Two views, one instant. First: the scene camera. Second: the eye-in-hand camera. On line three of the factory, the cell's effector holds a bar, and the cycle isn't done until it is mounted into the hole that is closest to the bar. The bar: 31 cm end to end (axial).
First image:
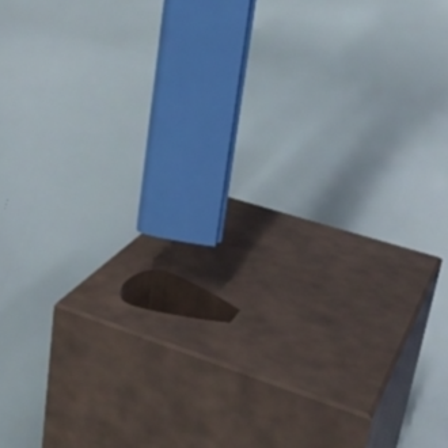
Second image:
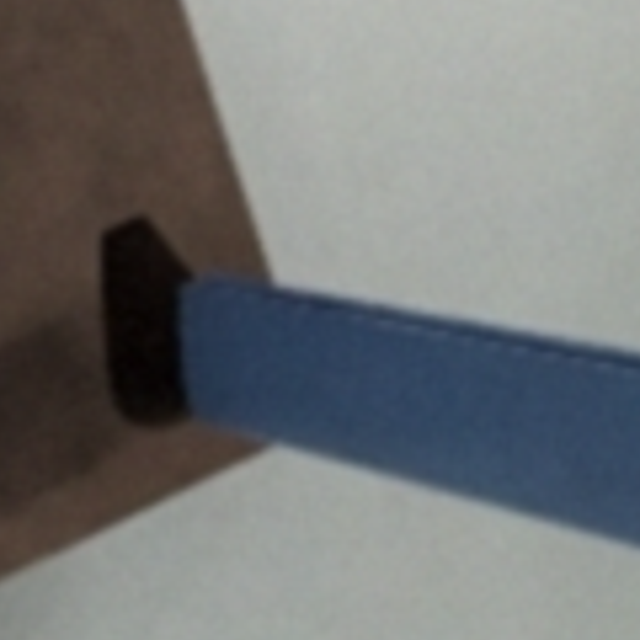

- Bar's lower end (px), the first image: (178, 233)
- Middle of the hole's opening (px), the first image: (179, 297)
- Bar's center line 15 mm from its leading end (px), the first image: (191, 136)
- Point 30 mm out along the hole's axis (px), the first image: (205, 109)
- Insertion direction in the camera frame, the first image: [-0.11, 0.93, 0.35]
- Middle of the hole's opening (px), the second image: (157, 322)
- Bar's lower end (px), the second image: (216, 350)
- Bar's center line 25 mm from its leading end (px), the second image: (365, 386)
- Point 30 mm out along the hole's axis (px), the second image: (358, 327)
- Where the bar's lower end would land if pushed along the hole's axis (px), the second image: (155, 348)
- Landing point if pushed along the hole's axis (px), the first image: (170, 291)
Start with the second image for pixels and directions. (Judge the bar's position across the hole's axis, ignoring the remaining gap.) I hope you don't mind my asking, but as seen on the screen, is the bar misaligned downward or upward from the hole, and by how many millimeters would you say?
Downward, 2 mm
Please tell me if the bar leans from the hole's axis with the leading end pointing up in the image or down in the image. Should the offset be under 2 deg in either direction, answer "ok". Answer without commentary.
Up
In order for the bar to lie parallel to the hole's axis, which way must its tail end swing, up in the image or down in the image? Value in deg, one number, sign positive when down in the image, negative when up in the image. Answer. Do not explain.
-5
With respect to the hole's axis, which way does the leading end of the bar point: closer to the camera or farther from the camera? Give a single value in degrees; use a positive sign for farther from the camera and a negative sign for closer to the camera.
5
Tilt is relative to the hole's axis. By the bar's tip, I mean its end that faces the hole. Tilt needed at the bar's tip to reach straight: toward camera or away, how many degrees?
Toward, 5°
